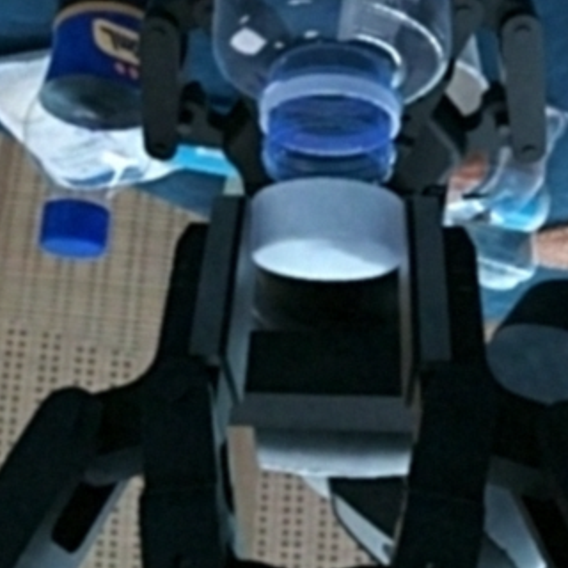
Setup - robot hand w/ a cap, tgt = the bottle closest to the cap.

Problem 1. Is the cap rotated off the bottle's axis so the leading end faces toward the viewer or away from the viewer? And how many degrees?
1.1° toward
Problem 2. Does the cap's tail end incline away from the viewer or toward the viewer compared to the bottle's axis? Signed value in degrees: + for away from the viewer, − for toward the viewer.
1.1
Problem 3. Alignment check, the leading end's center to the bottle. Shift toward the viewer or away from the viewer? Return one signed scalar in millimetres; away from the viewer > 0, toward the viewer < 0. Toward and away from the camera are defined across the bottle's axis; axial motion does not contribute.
6.1
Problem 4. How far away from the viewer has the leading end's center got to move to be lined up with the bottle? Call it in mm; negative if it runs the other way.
6.1
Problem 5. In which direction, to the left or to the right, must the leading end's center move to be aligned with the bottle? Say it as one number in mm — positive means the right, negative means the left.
-0.2
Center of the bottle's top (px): (328, 171)
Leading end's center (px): (328, 206)
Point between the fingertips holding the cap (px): (326, 246)
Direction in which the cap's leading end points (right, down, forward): [0.05, -0.97, 0.24]
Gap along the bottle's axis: 10.6 mm
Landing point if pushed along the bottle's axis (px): (329, 159)
